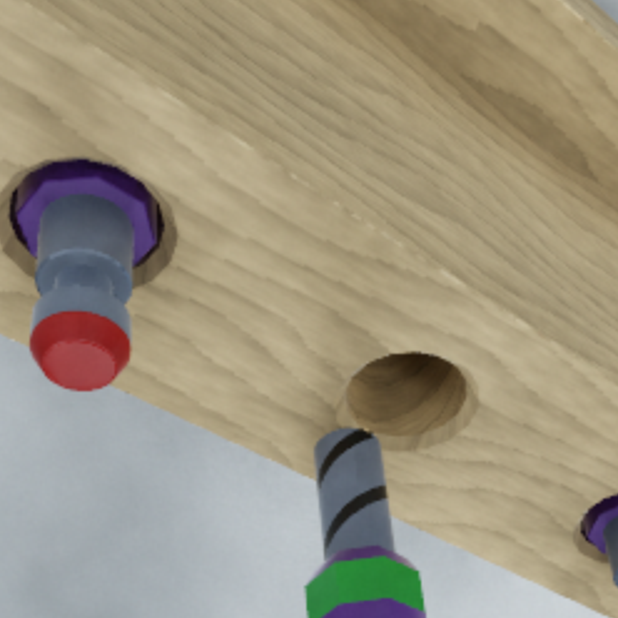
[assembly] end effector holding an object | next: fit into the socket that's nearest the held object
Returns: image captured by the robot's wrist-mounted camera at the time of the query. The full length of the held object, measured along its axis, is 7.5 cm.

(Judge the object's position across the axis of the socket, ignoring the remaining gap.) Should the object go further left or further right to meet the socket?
right
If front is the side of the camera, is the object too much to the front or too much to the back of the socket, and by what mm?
Too much to the back, 2.9 mm.
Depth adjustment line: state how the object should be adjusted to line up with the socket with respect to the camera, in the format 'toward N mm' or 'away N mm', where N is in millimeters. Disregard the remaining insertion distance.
toward 2.9 mm
